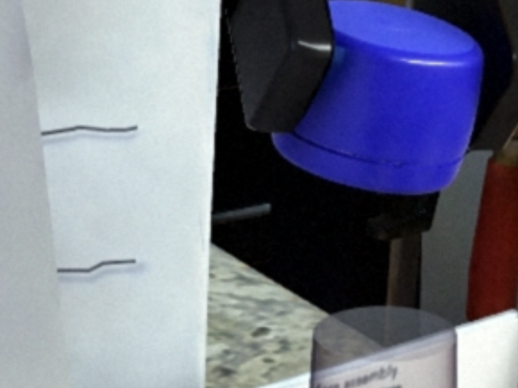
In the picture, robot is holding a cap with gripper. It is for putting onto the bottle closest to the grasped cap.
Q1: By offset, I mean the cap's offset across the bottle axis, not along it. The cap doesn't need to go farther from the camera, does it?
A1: No, it doesn't.
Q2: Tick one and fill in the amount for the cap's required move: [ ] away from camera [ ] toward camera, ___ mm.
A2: Toward camera, 2 mm
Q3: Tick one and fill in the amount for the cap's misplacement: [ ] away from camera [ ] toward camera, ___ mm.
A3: Away from camera, 2 mm
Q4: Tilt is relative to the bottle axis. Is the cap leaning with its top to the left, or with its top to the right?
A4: Top to the right
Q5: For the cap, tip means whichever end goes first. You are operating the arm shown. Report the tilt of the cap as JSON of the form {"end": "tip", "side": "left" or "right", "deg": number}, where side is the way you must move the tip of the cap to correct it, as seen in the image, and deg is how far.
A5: {"end": "tip", "side": "right", "deg": 11}
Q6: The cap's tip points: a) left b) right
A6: a
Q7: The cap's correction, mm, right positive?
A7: 4 mm
